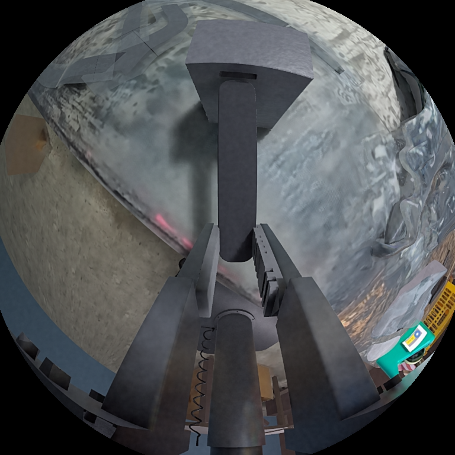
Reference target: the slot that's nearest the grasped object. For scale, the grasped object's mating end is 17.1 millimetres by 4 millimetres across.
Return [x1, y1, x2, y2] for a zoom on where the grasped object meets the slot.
[180, 10, 340, 170]
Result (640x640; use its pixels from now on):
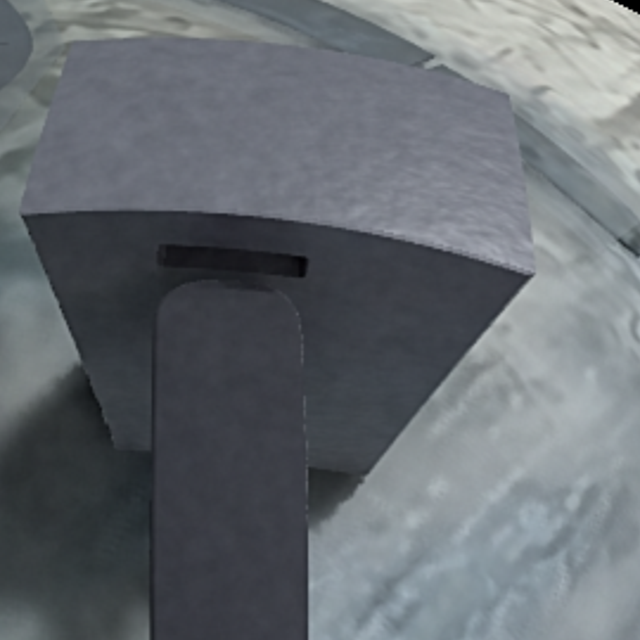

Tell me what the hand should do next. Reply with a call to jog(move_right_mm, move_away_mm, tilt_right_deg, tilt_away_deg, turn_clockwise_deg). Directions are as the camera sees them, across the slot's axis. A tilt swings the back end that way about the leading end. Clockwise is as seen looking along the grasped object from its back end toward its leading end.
jog(0.3, -1.9, -5, 1, -1)
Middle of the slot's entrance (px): (231, 259)
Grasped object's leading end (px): (226, 287)
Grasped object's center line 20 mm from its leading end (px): (227, 424)
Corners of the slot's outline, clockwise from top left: (153, 244), (310, 257), (305, 279), (156, 266)
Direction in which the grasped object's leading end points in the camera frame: [0.00, -0.97, -0.25]
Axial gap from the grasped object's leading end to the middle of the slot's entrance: 3.4 mm
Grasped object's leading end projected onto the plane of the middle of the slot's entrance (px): (228, 267)
